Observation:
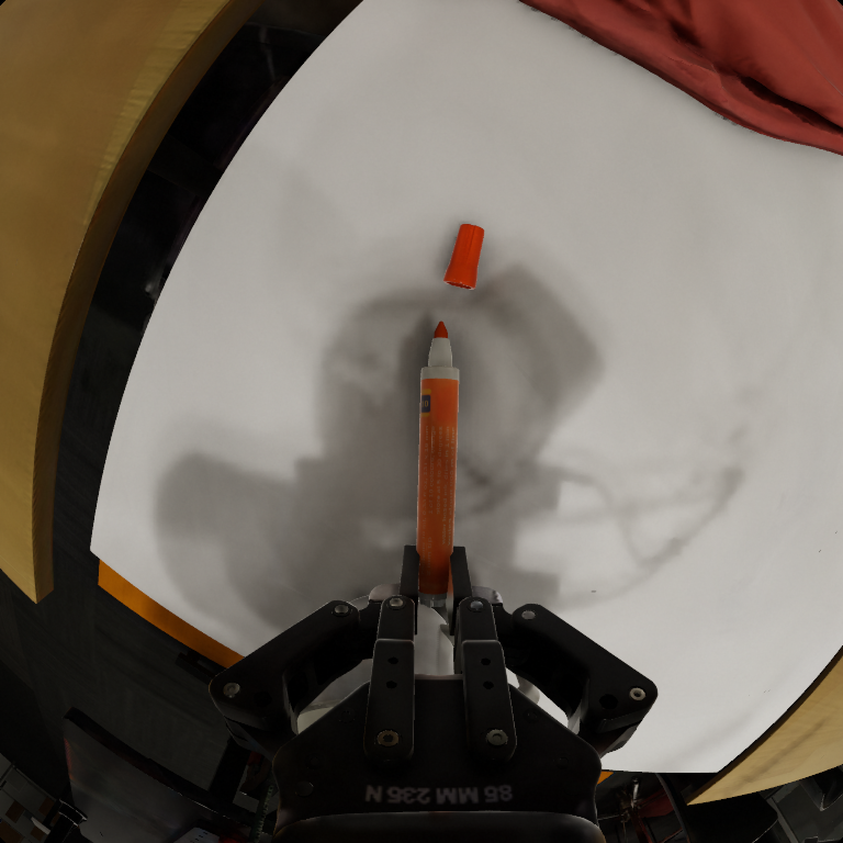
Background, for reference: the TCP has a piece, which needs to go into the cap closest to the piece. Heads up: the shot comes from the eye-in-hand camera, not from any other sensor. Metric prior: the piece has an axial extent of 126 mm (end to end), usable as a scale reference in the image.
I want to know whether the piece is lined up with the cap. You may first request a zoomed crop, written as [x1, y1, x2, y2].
[370, 250, 520, 400]
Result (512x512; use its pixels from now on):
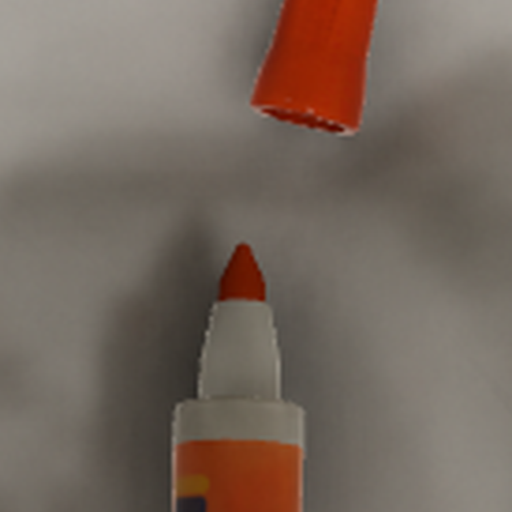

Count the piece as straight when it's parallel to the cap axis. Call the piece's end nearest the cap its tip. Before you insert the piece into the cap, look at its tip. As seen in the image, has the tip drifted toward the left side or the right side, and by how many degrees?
The left side, 12 degrees

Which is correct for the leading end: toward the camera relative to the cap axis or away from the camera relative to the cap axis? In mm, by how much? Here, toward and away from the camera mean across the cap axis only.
Unclear from this view: somewhere between 5.0 mm toward and 11.0 mm away. A closer look or another angle would help.

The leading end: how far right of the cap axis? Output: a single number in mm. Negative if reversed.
-4.0

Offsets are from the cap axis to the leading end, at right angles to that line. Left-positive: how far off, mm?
4.0 mm

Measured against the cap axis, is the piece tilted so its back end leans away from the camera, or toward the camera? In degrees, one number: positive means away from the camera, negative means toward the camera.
-15

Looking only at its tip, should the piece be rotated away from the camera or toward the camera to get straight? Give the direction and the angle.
Toward the camera, 15°

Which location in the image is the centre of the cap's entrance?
(303, 120)

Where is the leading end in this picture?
(243, 241)

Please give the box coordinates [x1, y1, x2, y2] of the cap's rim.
[262, 108, 344, 131]

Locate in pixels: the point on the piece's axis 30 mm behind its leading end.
(238, 472)

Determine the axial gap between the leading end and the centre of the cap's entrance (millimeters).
17.6 mm

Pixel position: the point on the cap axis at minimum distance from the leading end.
(273, 249)
